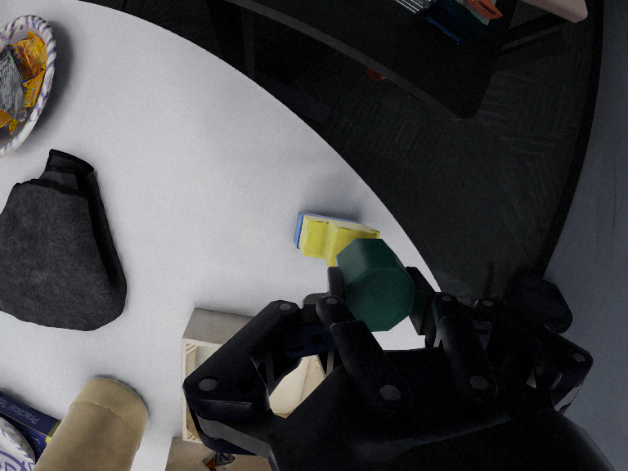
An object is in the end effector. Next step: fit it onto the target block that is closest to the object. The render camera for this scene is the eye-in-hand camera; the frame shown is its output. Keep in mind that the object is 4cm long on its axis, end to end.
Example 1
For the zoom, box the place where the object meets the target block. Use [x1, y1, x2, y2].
[290, 200, 440, 350]
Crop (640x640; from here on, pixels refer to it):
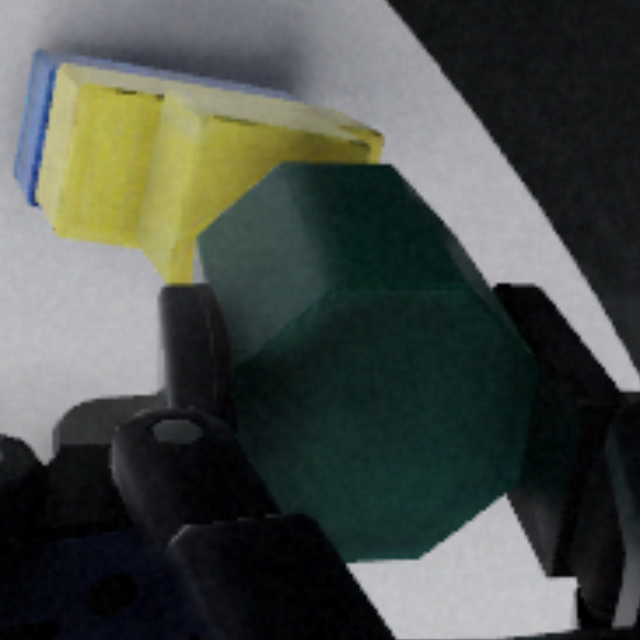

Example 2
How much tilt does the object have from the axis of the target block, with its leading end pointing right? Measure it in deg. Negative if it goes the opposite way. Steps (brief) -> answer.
Leading end at (322, 285)
30 mm back along its center line: (363, 390)
If it were straight, that would be at (403, 358)
The difference has a component of 36.3 px left
At about 7.69 px/mm, that's 36.3 / 7.69 = 4.7 mm
Its rear end leans asin(4.7 / 30) = 9° that way, so its leading end points right
=> 9

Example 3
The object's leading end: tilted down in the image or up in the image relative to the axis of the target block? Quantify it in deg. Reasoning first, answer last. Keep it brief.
Leading end at (322, 285)
30 mm back along its center line: (363, 390)
If it were straight, that would be at (403, 358)
The difference has a component of 30.4 px down in the image
At about 7.72 px/mm, that's 30.4 / 7.72 = 3.9 mm
Its rear end leans asin(3.9 / 30) = 7° that way, so its leading end points up in the image
=> up, 7°

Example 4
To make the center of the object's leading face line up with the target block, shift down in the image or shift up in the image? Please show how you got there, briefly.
Leading end at (322, 285), target block at (271, 217)
Gap along the axis ≈ 32.5 mm
Pushed straight on, it lands at (256, 226)
Its miss has a component of 9.1 px down in the image
Scale that way ≈ 5.91 px/mm
Offset = 9.1 / 5.91 = 1.5 mm
=> up

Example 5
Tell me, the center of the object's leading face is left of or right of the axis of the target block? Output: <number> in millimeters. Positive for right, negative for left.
-2.5

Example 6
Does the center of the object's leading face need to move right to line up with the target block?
yes
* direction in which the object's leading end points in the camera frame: [-0.02, -0.33, 0.94]
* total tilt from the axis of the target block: 12°
